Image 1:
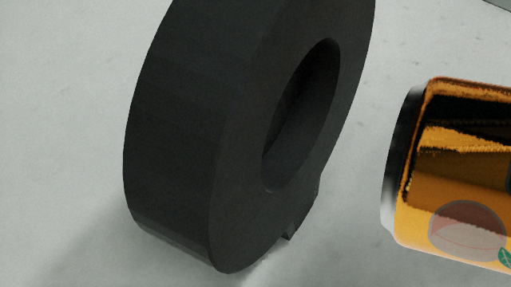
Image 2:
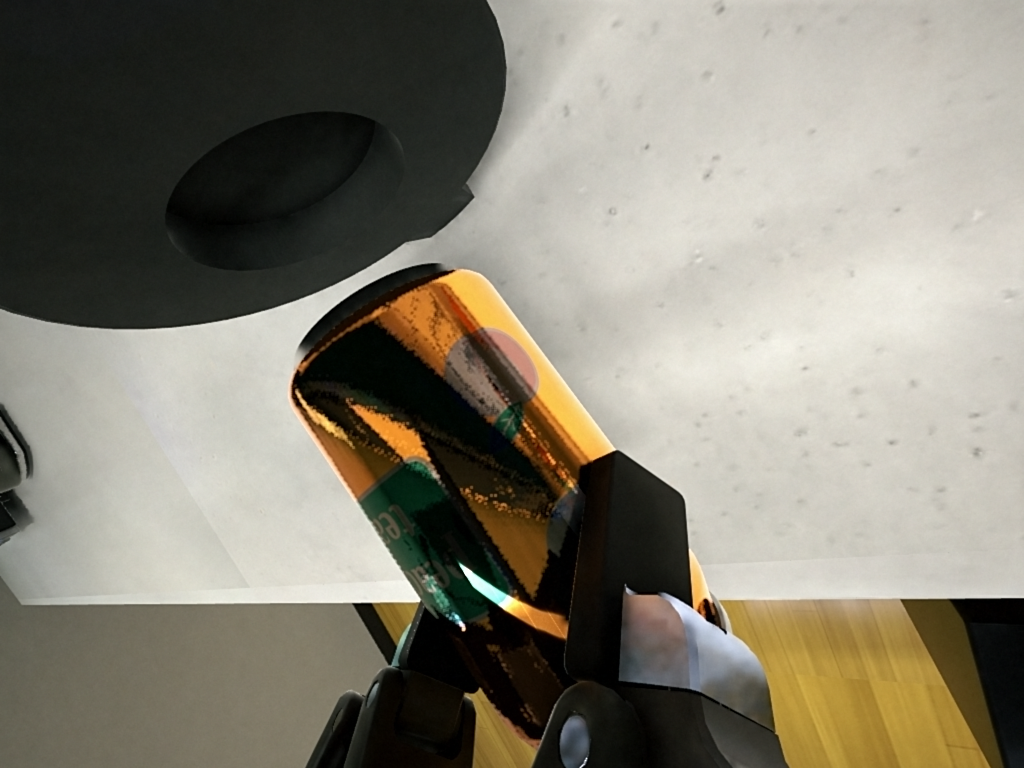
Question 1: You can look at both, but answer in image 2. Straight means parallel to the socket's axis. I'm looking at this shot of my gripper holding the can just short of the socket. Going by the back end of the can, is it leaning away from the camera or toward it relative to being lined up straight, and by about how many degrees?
Toward the camera, 9.9°

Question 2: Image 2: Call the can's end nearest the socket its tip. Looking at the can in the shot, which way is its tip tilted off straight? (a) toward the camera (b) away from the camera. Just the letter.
b

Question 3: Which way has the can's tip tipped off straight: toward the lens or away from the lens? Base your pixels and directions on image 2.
Away from the lens, by 9.9°.

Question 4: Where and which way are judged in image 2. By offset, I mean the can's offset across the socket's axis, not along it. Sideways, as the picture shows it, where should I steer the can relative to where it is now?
Further left

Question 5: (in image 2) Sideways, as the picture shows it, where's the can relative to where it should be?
Too far right

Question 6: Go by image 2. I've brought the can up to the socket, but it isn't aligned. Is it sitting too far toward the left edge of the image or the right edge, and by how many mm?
The right edge, 1 mm
